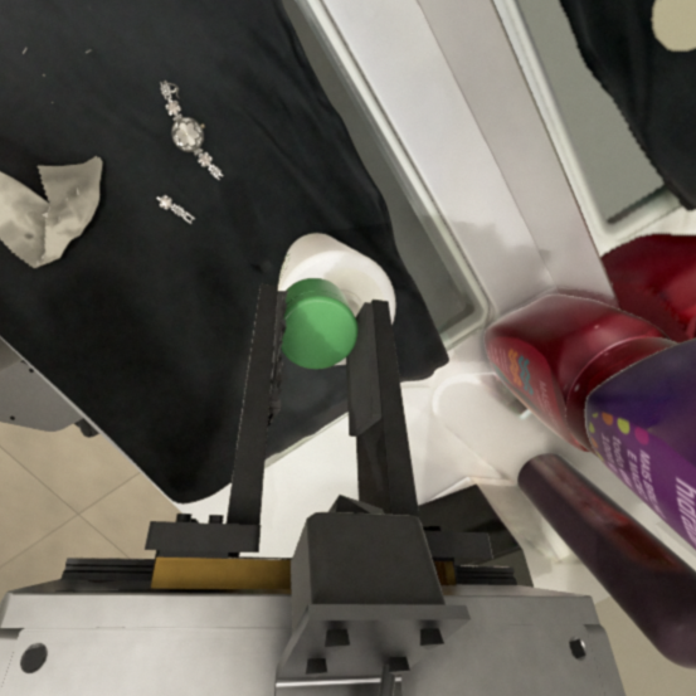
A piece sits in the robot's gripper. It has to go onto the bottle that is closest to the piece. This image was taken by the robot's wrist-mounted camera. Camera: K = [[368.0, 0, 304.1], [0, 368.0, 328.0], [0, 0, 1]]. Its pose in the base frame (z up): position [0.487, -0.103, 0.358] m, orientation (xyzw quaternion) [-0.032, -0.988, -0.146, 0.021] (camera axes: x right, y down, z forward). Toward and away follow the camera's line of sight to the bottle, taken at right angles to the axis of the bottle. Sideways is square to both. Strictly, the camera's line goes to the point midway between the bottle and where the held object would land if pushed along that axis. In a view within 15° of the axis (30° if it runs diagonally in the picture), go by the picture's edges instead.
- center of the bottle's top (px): [342, 319]
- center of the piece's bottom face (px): [312, 311]
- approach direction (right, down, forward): [-0.05, -0.29, 0.96]
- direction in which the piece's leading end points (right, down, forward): [-0.07, -0.42, 0.90]
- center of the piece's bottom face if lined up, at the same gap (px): [347, 328]
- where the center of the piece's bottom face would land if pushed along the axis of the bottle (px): [310, 303]
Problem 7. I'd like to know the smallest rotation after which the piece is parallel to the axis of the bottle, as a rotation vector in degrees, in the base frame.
[8, 1, 0]
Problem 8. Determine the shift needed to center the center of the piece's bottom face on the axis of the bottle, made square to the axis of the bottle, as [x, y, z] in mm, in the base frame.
[-15.8, 9.6, 0.0]
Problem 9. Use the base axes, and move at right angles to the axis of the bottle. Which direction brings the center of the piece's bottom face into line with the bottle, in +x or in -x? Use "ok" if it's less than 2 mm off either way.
-x
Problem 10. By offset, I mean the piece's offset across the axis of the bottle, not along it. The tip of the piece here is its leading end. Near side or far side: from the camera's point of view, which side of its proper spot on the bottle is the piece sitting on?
Near side
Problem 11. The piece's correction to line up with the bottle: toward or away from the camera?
Away
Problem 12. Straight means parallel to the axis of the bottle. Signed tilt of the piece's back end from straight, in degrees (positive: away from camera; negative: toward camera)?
+8°
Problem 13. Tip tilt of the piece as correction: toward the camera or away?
As correction, the tip should be tilted 8° away from the camera.
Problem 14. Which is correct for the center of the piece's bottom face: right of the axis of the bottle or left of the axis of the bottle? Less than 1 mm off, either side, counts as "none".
left
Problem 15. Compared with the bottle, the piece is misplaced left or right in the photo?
Left
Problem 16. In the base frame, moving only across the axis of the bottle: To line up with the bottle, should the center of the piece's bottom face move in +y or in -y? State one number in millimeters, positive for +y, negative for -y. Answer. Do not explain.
9.6
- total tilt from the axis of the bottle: 8 degrees
